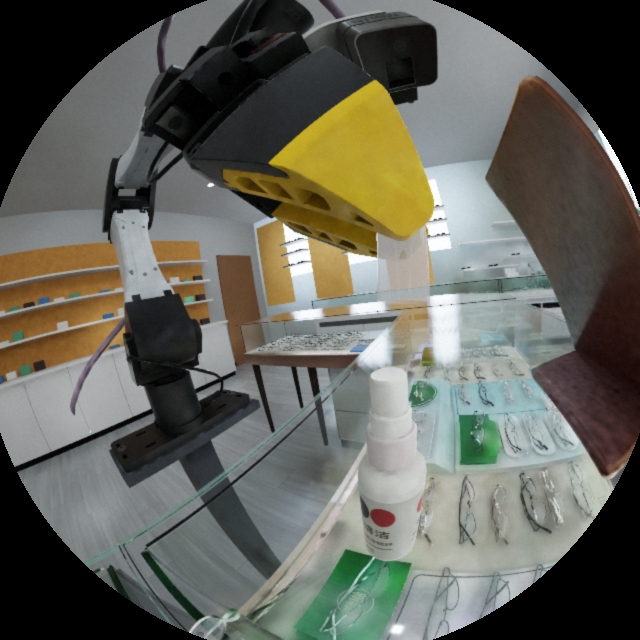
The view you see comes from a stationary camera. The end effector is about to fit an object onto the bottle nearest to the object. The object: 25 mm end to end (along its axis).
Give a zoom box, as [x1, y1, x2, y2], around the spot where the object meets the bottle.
[280, 170, 530, 420]
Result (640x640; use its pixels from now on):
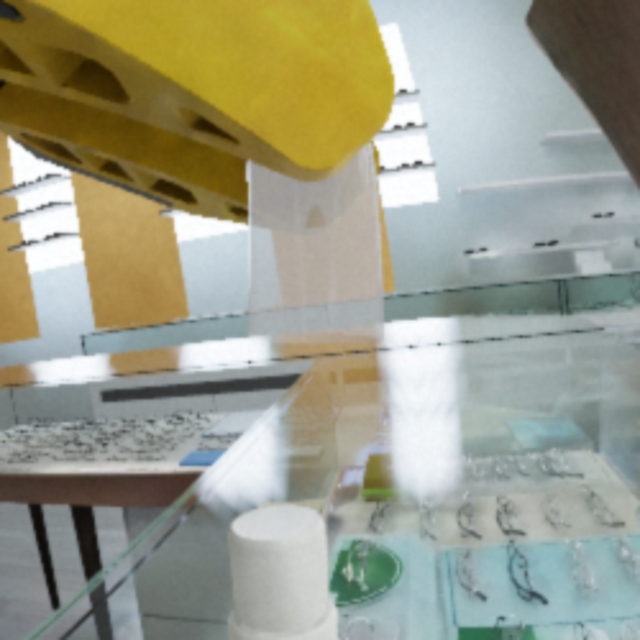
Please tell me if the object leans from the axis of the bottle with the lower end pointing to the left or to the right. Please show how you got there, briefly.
Lower end at (315, 339)
10 mm back along its center line: (315, 255)
If it were straight, that would be at (303, 254)
The difference has a component of 11.7 px to the right
At about 8.3 px/mm, that's 11.7 / 8.3 = 1.4 mm
Its back end leans asin(1.4 / 10) = 8° that way, so its lower end points to the left
So: Left
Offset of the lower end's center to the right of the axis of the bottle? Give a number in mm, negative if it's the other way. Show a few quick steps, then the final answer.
Lower end at (315, 339), bottle at (276, 521)
Gap along the axis ≈ 22.6 mm
Pushed straight on, it lands at (331, 519)
Its miss has a component of 55.6 px to the right
Scale that way ≈ 7.79 px/mm
Offset = 55.6 / 7.79 = 7.1 mm
So: +7.1
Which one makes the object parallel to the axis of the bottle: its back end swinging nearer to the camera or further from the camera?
Nearer
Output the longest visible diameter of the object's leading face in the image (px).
137
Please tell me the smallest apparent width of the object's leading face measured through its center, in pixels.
11
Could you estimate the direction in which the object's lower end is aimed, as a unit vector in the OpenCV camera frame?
[-0.03, 1.00, 0.01]
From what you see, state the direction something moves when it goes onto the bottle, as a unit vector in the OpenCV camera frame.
[0.16, 0.98, 0.12]
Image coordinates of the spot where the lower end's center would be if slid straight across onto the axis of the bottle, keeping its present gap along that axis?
(256, 345)
